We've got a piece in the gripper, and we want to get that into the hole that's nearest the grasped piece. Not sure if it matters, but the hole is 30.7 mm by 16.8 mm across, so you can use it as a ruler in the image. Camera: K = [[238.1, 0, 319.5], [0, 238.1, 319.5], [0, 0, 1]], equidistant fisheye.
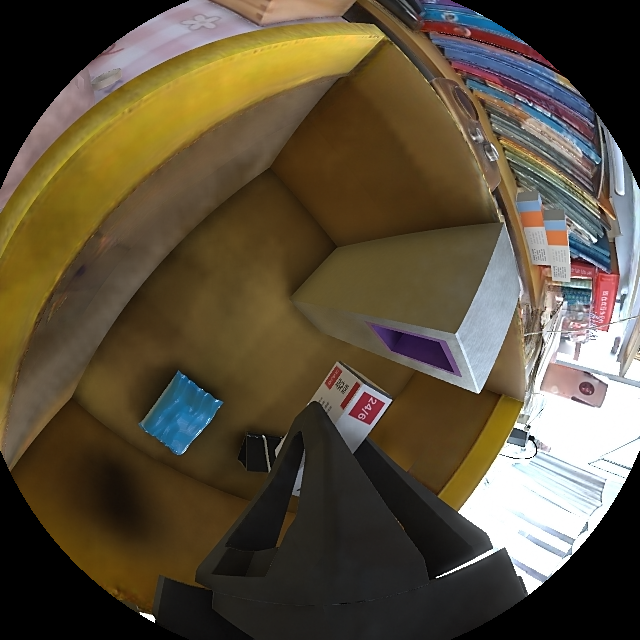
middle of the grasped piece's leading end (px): [363, 377]
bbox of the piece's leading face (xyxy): [338, 359, 394, 397]
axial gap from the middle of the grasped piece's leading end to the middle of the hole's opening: 15.3 mm
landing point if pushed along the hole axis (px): [385, 347]
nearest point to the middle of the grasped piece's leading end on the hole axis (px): [385, 384]

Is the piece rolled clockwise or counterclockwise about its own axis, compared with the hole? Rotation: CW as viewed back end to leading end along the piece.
counterclockwise

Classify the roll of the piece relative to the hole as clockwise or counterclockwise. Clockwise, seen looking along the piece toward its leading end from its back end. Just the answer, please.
counterclockwise

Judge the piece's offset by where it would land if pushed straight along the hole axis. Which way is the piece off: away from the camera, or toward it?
away

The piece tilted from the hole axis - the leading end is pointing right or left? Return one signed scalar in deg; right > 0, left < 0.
-4

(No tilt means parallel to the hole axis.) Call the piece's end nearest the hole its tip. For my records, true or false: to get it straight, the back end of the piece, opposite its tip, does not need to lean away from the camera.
True

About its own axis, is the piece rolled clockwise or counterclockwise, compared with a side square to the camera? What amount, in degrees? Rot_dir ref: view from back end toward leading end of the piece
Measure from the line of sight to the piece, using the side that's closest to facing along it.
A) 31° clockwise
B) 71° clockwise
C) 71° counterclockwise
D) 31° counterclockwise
A
